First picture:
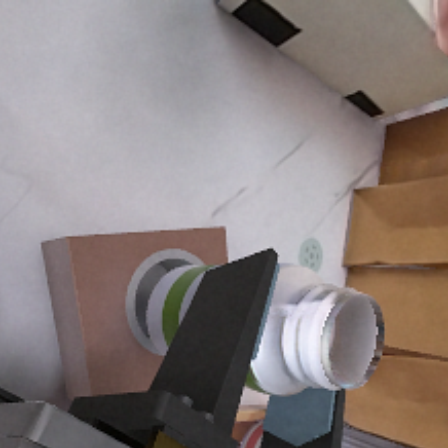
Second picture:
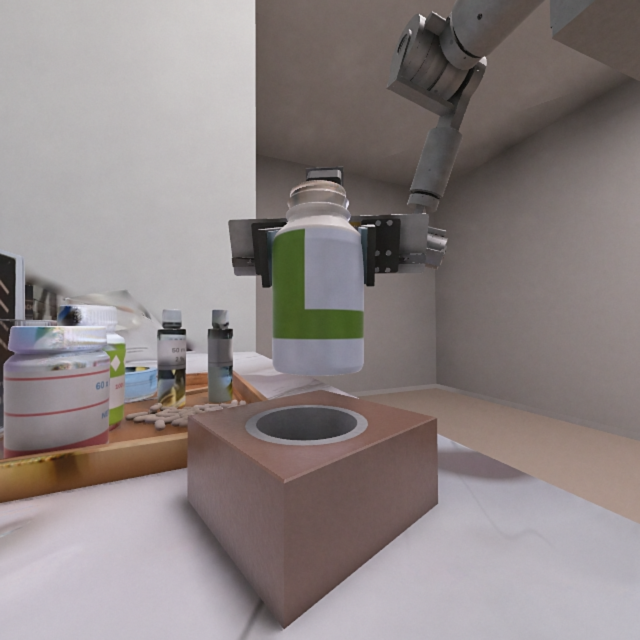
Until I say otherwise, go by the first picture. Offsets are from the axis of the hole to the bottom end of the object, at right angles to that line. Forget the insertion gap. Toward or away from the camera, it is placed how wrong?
Too much toward the camera
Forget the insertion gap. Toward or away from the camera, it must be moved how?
Away from the camera
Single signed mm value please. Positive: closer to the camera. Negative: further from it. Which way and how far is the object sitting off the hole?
8.6
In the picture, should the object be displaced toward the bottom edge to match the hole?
No
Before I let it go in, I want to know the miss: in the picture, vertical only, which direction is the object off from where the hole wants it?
Down
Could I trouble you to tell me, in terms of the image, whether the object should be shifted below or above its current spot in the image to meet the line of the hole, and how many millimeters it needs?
Above, 4.8 mm
